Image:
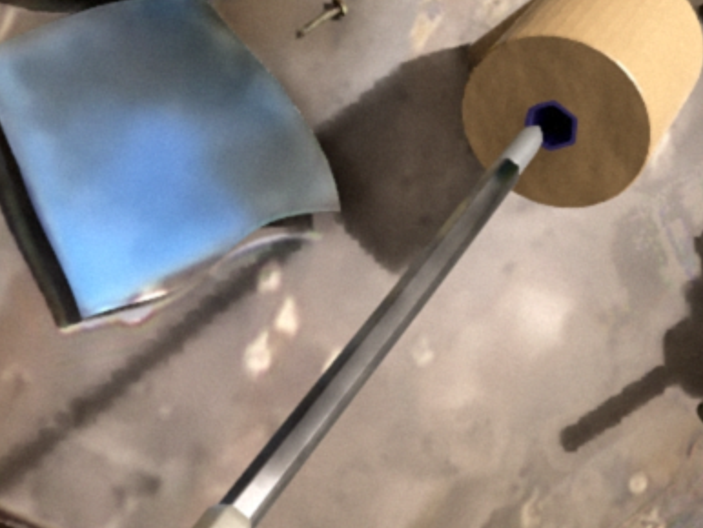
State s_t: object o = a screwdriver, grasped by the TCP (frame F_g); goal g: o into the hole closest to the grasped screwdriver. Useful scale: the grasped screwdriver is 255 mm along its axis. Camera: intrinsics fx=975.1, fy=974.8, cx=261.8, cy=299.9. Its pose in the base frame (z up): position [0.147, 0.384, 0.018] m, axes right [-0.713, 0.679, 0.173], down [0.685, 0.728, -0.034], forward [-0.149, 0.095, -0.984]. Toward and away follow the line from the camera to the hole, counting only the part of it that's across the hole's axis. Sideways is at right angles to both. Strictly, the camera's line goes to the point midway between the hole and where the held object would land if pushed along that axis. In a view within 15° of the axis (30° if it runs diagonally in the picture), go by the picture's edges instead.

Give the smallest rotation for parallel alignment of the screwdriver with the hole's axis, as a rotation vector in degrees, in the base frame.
[0, 1, 0]
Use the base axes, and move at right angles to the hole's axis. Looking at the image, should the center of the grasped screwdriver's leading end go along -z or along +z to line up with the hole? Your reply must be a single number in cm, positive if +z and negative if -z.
-0.17
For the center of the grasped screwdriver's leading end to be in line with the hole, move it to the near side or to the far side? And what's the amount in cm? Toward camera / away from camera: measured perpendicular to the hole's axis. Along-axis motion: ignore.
0.26 cm to the far side
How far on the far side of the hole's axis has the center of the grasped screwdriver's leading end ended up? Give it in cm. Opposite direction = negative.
-0.26
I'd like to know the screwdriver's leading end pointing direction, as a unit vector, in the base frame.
[-0.87, 0.00, -0.49]
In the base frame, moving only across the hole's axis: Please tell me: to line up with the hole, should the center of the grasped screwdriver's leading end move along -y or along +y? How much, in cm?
0.29 cm +y
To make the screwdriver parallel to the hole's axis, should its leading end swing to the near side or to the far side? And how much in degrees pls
0.7 degrees to the near side
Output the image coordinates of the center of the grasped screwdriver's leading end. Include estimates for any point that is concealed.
(538, 128)
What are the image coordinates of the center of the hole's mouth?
(551, 126)
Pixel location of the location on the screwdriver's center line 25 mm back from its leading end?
(497, 180)
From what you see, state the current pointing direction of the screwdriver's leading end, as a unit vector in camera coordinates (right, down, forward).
[0.54, -0.58, 0.61]
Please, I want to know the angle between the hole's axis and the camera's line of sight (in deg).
35.1
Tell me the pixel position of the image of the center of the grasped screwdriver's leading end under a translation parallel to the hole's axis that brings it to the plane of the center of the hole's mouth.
(549, 113)
